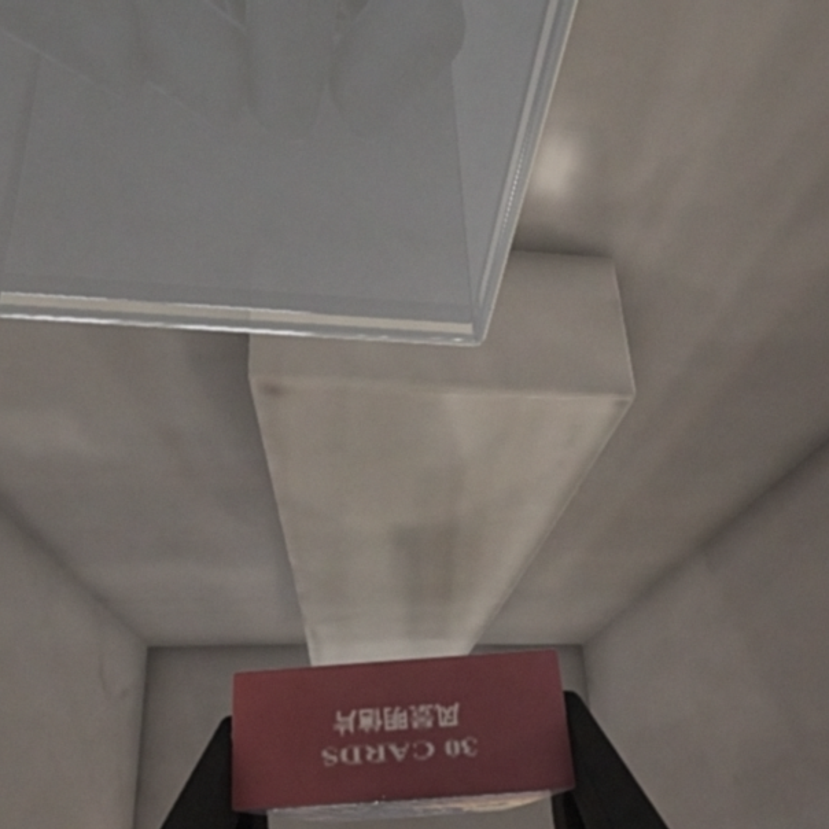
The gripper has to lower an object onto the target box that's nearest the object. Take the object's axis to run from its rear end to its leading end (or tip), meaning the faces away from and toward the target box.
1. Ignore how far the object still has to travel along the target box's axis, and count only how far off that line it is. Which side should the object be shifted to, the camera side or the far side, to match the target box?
The far side, 9.7 mm.
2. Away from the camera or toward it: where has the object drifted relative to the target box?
Toward it
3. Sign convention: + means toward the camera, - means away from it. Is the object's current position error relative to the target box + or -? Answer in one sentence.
The error is +.
